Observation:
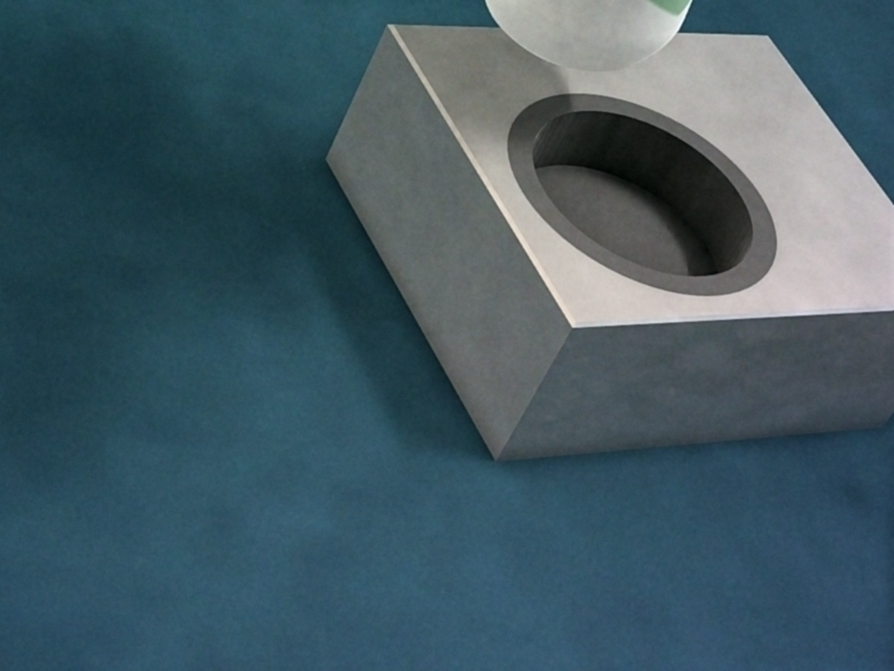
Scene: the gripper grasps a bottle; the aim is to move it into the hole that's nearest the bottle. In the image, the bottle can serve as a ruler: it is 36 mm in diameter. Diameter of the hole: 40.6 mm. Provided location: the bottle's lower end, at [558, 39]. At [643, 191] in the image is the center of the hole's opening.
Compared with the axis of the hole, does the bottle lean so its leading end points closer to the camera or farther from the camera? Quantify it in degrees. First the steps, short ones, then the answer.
If it were straight, the bottle would be seen about 59° from end-on
It's seen about 63° from end-on
Its tail end leans 63 - 59 = 4° farther from the camera, so its leading end points closer to the camera
Answer: 4° closer

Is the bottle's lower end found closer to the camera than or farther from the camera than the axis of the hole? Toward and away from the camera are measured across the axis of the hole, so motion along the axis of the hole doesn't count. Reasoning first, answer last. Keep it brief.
Leading end at [558, 39], hole at [643, 191]
Gap along the axis ≈ 10.4 mm
Pushed straight in, it lands at [534, 86]
Its miss has a component of 40.1 px farther from the camera
Scale that way ≈ 3.18 px/mm
Offset = 40.1 / 3.18 = 12.6 mm
Answer: Farther

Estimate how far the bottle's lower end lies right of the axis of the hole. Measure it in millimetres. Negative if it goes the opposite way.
-24.8

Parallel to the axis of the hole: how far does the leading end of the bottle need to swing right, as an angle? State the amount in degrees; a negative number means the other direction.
-5
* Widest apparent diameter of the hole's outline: 242 px
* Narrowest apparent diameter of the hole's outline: 132 px
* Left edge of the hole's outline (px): [537, 133]
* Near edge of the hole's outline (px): [613, 253]
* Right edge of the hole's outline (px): [750, 248]
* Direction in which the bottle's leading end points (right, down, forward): [-0.31, 0.76, 0.57]
